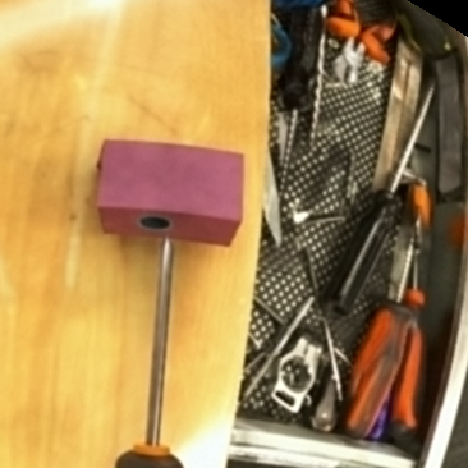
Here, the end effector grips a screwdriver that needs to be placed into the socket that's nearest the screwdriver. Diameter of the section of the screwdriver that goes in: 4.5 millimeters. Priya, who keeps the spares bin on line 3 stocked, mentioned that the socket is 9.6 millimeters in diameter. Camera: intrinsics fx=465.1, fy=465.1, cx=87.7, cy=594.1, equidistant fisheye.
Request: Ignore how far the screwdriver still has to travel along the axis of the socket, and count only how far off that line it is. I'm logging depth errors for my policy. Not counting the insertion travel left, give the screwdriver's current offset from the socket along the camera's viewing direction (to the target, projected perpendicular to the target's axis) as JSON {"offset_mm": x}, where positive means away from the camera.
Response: {"offset_mm": -3.3}
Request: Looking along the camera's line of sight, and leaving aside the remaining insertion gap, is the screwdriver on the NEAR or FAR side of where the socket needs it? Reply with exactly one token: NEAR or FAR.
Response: NEAR
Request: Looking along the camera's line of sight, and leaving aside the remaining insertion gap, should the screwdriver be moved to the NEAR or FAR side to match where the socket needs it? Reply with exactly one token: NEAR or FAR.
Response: FAR
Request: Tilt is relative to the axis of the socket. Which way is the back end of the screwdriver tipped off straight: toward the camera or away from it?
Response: The back end is tipped away from the camera.
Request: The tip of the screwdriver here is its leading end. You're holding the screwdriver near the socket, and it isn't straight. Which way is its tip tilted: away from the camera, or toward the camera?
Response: toward
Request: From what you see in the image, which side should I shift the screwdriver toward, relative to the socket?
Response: The left
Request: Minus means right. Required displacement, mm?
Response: 4.0 mm
